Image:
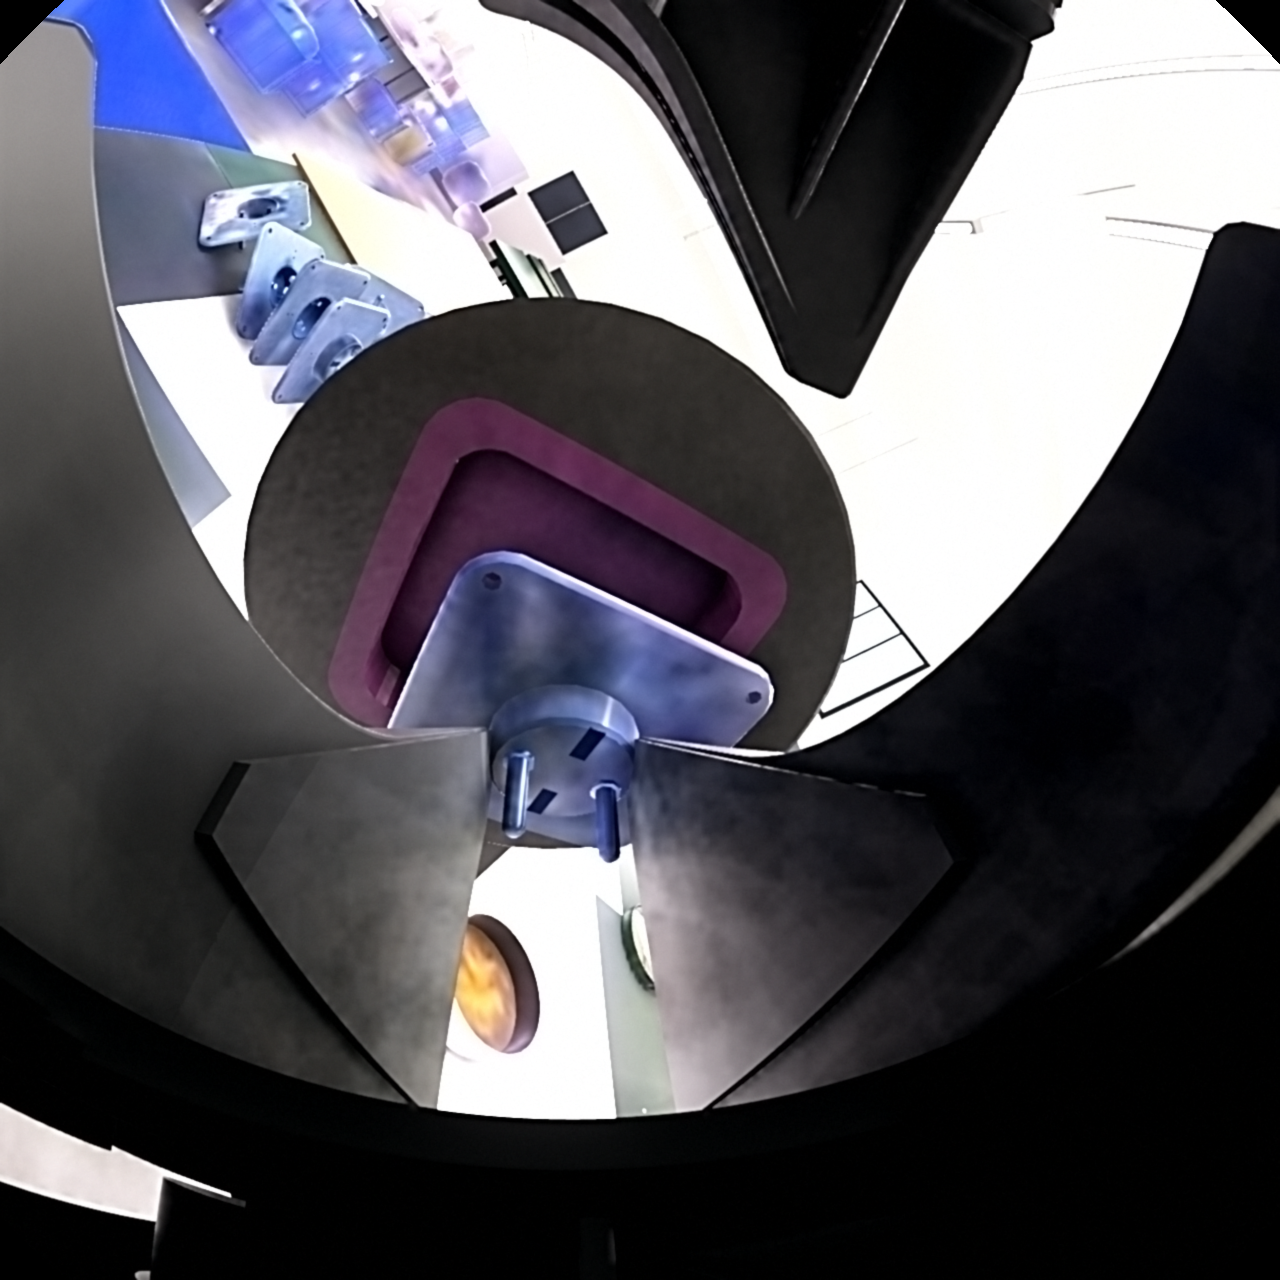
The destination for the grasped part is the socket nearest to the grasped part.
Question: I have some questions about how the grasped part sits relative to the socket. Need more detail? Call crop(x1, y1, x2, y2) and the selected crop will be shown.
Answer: crop(140, 230, 890, 980)
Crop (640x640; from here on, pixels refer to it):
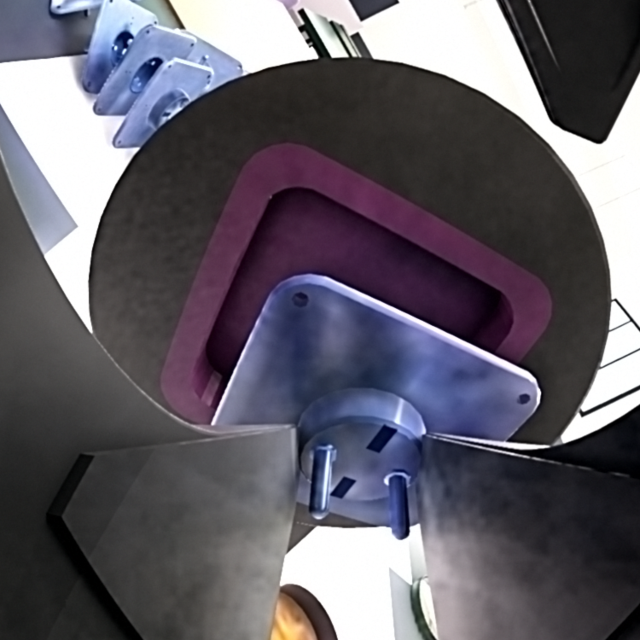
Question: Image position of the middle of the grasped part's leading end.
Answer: x=361, y=426
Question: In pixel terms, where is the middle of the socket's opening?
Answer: x=343, y=353
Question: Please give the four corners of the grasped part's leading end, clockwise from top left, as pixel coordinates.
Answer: x=288, y=257, x=552, y=382, x=409, y=527, x=197, y=459
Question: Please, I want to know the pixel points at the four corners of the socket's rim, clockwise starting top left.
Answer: x=279, y=172, x=528, y=307, x=393, y=480, x=183, y=394
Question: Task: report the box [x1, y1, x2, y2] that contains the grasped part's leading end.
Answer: [197, 257, 552, 527]
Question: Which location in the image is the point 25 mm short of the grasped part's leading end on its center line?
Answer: x=360, y=513
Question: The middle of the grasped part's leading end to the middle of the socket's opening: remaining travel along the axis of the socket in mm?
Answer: 16.6 mm
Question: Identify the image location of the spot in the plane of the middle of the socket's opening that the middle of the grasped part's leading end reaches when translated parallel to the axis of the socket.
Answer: x=362, y=385
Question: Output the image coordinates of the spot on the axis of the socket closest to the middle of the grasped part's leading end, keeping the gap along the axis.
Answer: x=339, y=392
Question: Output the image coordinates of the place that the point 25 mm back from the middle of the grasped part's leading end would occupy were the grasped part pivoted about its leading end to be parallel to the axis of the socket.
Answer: x=360, y=506
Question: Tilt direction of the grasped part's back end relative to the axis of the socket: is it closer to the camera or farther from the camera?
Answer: Farther
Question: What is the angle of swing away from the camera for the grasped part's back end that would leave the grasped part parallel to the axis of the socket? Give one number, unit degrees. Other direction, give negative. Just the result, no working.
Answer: -5
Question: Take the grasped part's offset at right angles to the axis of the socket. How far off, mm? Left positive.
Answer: -5.5 mm
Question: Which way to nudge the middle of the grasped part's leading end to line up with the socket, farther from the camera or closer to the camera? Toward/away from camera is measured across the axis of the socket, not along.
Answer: Closer
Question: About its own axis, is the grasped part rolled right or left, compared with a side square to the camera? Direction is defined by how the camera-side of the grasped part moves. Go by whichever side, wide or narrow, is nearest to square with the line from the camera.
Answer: Right
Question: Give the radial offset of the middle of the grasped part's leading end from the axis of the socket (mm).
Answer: 11.1 mm
